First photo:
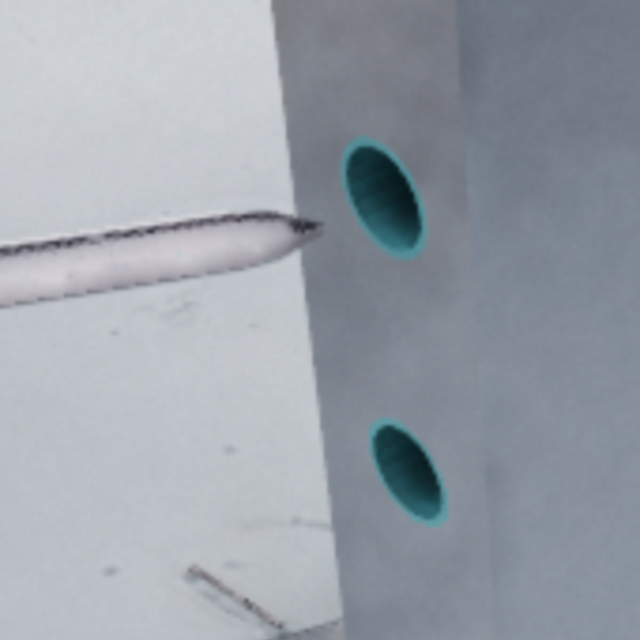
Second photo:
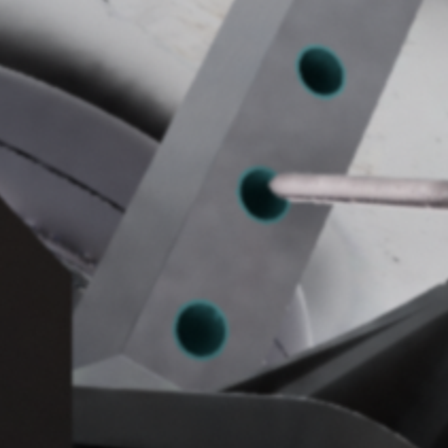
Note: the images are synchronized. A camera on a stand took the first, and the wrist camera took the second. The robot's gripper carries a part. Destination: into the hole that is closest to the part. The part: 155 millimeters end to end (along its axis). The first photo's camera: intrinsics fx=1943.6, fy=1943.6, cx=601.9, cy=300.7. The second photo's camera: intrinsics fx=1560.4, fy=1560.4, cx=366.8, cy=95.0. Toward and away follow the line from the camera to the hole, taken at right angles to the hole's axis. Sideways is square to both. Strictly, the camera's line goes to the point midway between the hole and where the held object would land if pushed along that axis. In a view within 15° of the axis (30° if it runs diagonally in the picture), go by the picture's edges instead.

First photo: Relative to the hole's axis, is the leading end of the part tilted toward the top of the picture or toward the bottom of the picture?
down
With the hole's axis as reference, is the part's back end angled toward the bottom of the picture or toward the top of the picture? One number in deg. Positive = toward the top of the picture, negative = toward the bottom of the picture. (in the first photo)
14
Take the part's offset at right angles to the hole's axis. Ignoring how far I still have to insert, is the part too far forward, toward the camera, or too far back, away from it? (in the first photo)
It's too far forward.
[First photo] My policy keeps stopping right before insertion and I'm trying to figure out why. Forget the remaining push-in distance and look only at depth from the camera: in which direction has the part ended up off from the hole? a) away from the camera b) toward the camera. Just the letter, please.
b
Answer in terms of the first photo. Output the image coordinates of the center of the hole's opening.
[383, 199]
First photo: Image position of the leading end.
[321, 229]
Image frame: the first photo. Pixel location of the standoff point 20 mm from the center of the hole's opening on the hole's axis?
[153, 302]
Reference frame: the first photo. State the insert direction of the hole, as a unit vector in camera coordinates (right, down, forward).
[0.72, -0.38, 0.58]
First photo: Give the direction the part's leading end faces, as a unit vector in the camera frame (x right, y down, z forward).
[0.79, -0.14, 0.60]
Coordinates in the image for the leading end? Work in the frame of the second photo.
[270, 185]
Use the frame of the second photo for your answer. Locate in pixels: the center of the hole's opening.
[263, 194]
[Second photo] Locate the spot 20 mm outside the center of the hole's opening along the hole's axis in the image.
[321, 167]
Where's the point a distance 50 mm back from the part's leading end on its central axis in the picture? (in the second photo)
[439, 198]
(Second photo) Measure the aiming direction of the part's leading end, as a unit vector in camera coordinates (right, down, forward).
[-0.50, 0.02, 0.86]
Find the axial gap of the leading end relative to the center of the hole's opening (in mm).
7.1 mm
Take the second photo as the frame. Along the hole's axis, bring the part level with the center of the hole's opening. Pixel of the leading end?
[251, 194]
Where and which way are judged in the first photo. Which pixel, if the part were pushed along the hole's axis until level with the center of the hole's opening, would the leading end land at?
[398, 194]
